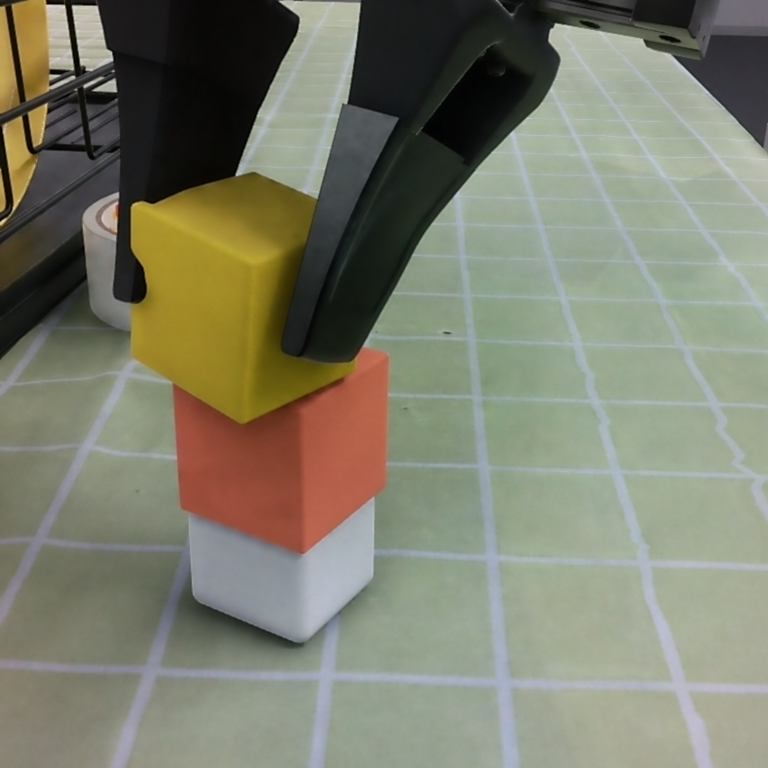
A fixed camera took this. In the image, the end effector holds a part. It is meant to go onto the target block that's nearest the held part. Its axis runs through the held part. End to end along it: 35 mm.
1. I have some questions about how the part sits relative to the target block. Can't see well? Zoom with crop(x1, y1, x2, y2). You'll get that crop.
crop(10, 130, 480, 600)
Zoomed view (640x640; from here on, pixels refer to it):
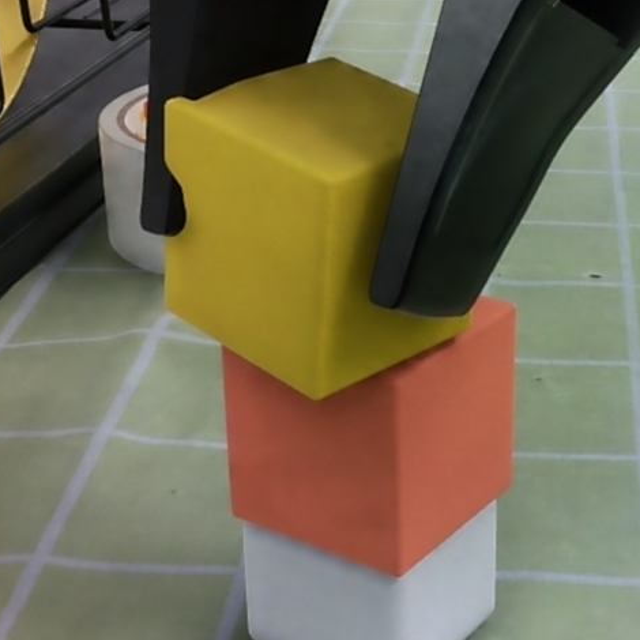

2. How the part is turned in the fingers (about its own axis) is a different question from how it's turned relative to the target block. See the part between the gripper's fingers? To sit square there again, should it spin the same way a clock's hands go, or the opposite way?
It should spin the opposite way to a clock's hands, by 12°.

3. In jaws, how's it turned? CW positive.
+12°

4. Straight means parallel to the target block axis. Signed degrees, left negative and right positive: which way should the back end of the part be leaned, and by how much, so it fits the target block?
-5°

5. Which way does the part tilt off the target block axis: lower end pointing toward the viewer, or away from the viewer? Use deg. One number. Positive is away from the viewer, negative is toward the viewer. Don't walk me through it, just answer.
5

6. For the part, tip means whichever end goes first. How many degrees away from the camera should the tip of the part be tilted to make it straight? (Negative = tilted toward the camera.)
-5°

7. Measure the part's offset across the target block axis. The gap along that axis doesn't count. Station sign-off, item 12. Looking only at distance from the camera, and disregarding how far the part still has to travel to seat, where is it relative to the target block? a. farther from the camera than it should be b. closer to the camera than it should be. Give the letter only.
b

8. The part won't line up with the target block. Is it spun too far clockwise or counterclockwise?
It's spun 9° too far clockwise.
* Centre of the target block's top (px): [371, 314]
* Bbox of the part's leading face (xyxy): [162, 250, 472, 404]
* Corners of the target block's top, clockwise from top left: [216, 327], [349, 256], [519, 301], [397, 382]
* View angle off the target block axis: 66°
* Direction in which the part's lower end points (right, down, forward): [-0.11, 0.86, 0.50]
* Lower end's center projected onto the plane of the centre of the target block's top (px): [319, 339]
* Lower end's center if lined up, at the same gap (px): [370, 295]
